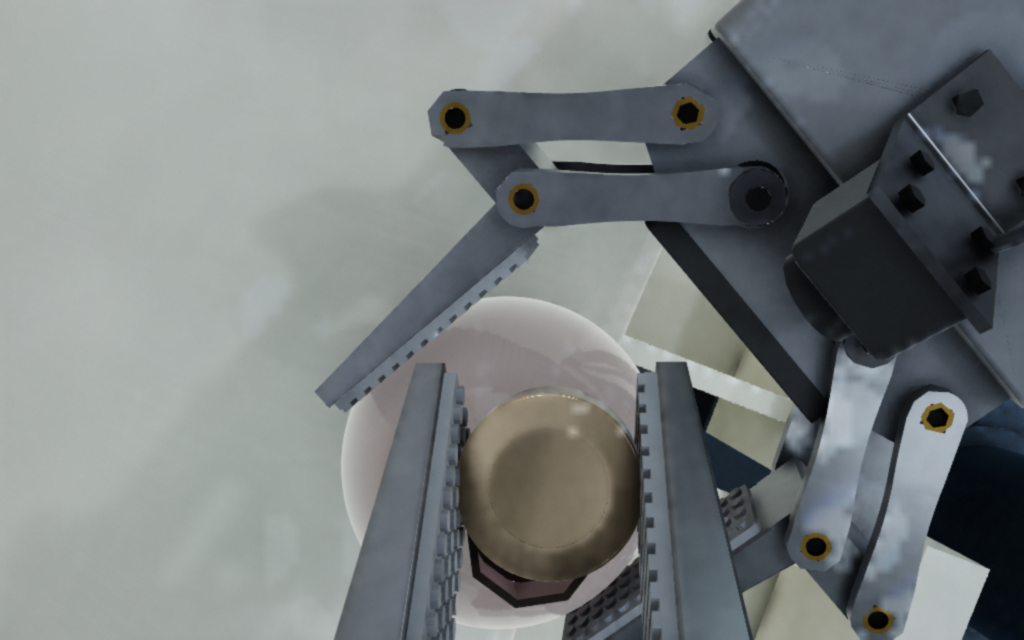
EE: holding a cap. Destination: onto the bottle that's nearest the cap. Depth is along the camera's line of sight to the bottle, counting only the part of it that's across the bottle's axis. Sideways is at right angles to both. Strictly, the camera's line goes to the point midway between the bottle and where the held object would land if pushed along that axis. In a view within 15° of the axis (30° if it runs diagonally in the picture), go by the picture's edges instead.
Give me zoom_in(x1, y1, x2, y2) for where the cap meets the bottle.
zoom_in(340, 170, 810, 640)
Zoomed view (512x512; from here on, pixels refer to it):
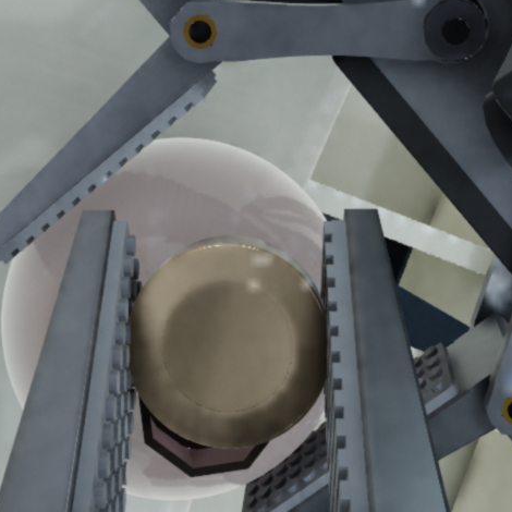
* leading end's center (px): x=231, y=329
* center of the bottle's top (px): x=211, y=403
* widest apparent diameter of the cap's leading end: 191 px
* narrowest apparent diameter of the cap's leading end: 187 px
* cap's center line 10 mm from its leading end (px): x=228, y=340
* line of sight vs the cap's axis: 10 deg
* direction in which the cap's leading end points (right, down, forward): [0.08, 0.00, 1.00]
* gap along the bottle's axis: 3 mm
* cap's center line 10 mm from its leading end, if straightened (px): x=240, y=343
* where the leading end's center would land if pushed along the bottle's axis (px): x=229, y=326
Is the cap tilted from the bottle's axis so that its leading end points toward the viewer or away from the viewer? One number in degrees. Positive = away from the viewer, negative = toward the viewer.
6
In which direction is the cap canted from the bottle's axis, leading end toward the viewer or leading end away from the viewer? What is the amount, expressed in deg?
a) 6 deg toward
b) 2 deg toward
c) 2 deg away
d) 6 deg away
d
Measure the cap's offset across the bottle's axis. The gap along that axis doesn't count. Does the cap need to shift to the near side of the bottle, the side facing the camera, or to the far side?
far
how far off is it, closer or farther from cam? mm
closer, 10 mm
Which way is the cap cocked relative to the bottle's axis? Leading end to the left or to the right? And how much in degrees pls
8 deg right
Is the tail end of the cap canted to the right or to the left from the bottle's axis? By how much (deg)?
8 deg left
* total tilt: 10 deg
